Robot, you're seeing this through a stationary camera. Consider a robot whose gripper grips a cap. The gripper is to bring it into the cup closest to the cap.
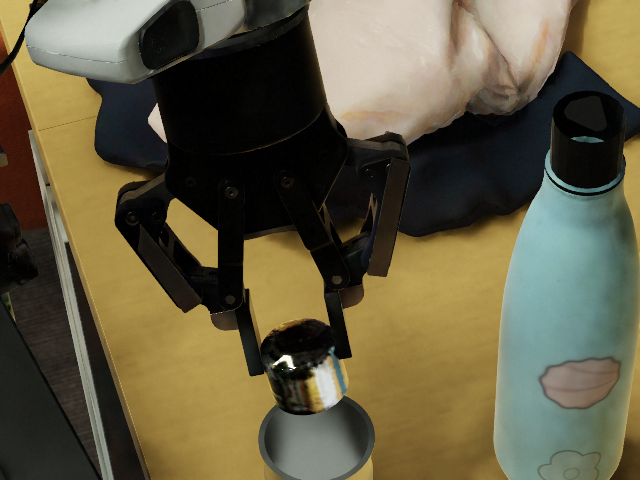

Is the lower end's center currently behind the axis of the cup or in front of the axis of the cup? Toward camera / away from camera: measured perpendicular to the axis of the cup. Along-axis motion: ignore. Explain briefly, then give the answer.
Lower end at (310, 388), cup at (316, 438)
Gap along the axis ≈ 32.7 mm
Pushed straight in, it lands at (313, 428)
Its miss has a component of 10.4 px away from the viewer
Scale that way ≈ 1.66 px/mm
Offset = 10.4 / 1.66 = 6.3 mm
=> behind
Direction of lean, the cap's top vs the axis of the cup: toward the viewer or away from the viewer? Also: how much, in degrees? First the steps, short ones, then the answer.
Lower end at (310, 388)
30 mm back along its center line: (296, 343)
If it were straight, that would be at (308, 351)
The difference has a component of 10.0 px away from the viewer
At about 1.67 px/mm, that's 10.0 / 1.67 = 6.0 mm
Its top leans asin(6.0 / 30) = 12° that way, so its lower end points toward the viewer
=> away, 12°
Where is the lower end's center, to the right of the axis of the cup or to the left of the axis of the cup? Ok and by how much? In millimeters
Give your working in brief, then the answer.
Lower end at (310, 388), cup at (316, 438)
Gap along the axis ≈ 32.7 mm
Pushed straight in, it lands at (313, 428)
Its miss has a component of 2.6 px to the left
Scale that way ≈ 2.02 px/mm
Offset = 2.6 / 2.02 = 1.3 mm
=> left, 1.3 mm
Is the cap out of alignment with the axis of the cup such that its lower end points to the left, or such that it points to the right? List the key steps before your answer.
Lower end at (310, 388)
30 mm back along its center line: (296, 343)
If it were straight, that would be at (308, 351)
The difference has a component of 11.3 px to the left
At about 2.11 px/mm, that's 11.3 / 2.11 = 5.4 mm
Its top leans asin(5.4 / 30) = 10° that way, so its lower end points to the right
=> right
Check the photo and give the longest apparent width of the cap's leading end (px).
77 px
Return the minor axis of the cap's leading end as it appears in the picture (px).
51 px
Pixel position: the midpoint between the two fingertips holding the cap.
(301, 358)
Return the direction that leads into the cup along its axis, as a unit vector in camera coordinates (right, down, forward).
[0.03, 0.65, 0.76]
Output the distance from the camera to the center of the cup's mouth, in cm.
100.2 cm
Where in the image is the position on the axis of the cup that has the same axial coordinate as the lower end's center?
(314, 399)
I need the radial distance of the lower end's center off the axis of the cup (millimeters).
6.4 mm
